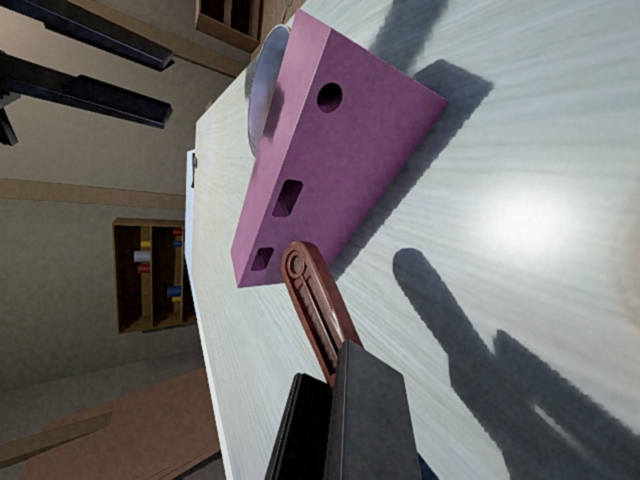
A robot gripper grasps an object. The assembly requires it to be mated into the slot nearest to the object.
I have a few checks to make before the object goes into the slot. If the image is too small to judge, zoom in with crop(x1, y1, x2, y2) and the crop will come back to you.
crop(180, 130, 460, 410)
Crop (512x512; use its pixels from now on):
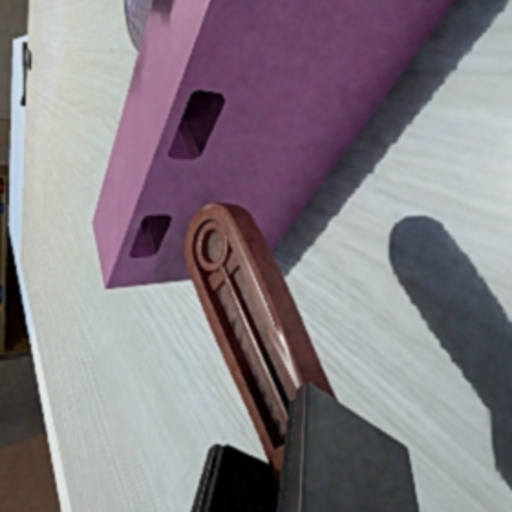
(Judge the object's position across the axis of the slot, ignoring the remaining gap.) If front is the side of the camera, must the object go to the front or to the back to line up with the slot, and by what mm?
To the front, 12.0 mm.
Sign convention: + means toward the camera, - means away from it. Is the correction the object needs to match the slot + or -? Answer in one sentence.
The correction is +.
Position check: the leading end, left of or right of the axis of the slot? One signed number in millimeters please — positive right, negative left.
-8.0
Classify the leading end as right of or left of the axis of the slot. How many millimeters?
Left, 8.0 mm
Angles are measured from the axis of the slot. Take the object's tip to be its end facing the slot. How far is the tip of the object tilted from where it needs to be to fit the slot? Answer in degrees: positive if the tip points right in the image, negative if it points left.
-2°
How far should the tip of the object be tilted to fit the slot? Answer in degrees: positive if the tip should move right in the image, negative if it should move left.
+2°
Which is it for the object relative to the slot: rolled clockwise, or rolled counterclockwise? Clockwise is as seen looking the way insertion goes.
Clockwise
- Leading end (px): x=206, y=213
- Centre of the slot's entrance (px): x=196, y=127
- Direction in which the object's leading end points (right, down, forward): [-0.40, -0.75, 0.52]
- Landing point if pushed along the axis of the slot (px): x=184, y=157
